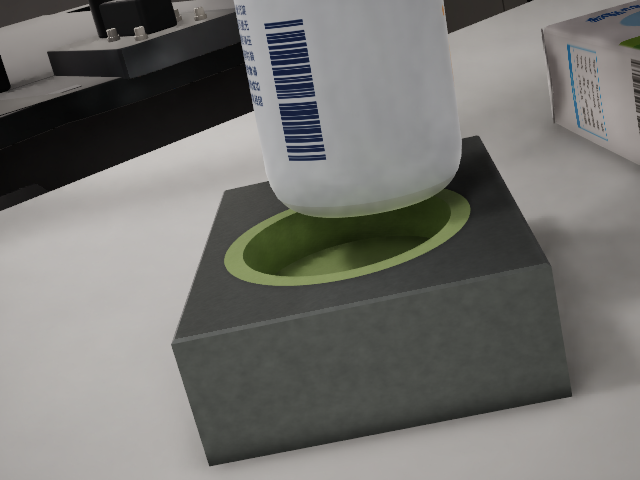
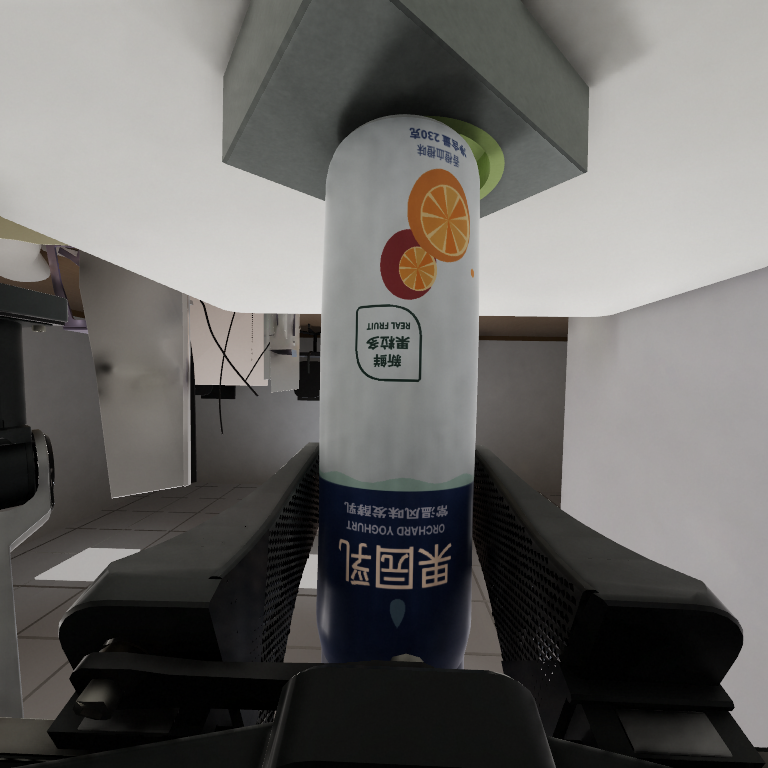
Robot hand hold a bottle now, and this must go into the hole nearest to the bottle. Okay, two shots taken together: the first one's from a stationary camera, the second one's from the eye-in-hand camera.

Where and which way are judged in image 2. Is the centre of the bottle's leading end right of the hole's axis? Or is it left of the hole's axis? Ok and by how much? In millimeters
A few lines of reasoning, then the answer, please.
Leading end at [402, 164], hole at [417, 178]
Gap along the axis ≈ 3.5 mm
Pushed straight in, it lands at [402, 153]
Its miss has a component of 15.4 px left
Scale that way ≈ 2.81 px/mm
Offset = 15.4 / 2.81 = 5.5 mm
So: left, 5.5 mm

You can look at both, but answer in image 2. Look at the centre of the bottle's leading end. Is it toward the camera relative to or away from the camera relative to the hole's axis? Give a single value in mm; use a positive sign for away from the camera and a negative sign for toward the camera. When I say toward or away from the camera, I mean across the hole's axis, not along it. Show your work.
Image 2: leading end at [402, 164], hole at [417, 178]
Image 1: leading end at [369, 194], hole at [345, 230]
Let g be the gap along the axis, d the offset away from image 2's camera, and s the offset to the right in image 2
s ≈ -5.5 mm
In image 2 it looks -4.3 mm out along the axis: 0.86 g + 0.5 d + 0.01 s = -4.3
In image 1 it looks 8.0 mm across the axis (right is positive): -0.79 d + 0.61 s = 8.0
Solving: g = 3.4 mm, d = -14.4 mm
So: -14.4

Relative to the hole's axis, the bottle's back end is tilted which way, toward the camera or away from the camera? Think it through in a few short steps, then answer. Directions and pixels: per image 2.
If it were straight, the bottle would be seen about 58° from end-on
It's seen about 53° from end-on
Its back end leans 58 - 53 = 5° toward the camera, so its leading end points away from the camera
So: toward
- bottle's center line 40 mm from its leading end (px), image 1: [344, 39]
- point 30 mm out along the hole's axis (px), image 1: [318, 114]
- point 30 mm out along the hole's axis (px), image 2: [416, 258]
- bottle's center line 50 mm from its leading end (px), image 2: [399, 309]
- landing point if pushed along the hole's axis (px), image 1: [371, 206]

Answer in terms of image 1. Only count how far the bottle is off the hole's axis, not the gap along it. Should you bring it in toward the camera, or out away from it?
In toward the camera
